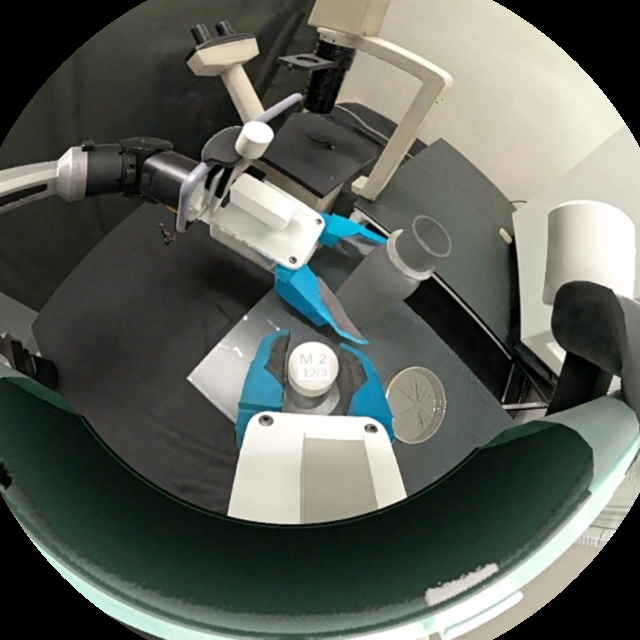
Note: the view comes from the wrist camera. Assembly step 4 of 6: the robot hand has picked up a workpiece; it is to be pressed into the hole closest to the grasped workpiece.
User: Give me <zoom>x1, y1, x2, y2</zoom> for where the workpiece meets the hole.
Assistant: <zoom>240, 300, 380, 440</zoom>
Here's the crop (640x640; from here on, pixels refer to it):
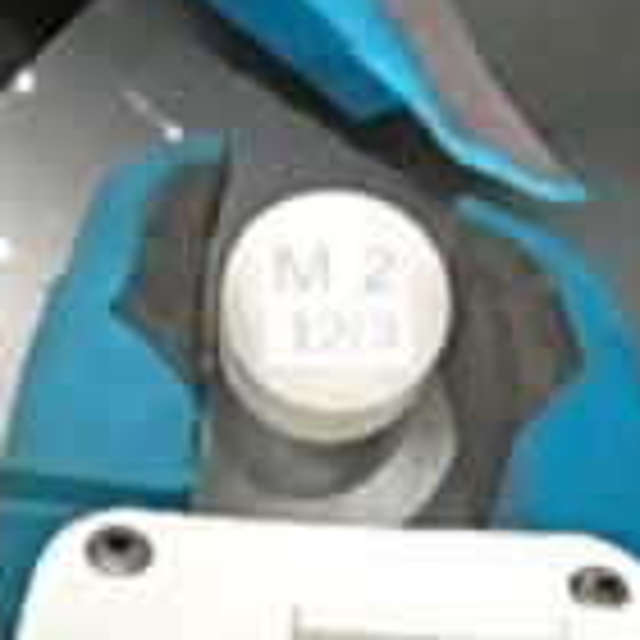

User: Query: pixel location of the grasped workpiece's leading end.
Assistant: (326, 335)

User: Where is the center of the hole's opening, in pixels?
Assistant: (309, 395)

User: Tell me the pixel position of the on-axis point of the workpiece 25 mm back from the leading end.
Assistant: (335, 300)

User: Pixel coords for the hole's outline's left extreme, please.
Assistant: (204, 393)

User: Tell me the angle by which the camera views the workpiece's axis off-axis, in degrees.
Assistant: 15°

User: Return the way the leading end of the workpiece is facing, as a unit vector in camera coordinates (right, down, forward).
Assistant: [-0.09, 0.44, 0.89]

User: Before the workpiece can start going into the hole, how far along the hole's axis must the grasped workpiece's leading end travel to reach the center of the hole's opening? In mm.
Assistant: Hard to tell when looking along the axis: roughly 9 to 34 mm. A look from the side would settle it.

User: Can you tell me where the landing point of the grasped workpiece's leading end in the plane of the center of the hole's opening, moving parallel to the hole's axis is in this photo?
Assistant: (305, 342)

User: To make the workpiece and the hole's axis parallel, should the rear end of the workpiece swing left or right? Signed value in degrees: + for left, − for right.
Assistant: -9

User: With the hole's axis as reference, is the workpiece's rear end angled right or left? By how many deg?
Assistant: Left, 9°

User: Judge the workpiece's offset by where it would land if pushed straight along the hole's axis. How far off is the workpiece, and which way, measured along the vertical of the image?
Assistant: 11.2 mm toward the top

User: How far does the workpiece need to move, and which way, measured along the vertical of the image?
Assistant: 11.2 mm toward the bottom

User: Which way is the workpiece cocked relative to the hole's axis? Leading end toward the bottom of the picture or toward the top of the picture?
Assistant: Down

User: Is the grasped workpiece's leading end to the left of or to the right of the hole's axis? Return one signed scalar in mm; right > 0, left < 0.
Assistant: -0.8

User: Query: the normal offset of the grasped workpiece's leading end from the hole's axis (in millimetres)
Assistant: 11.2 mm
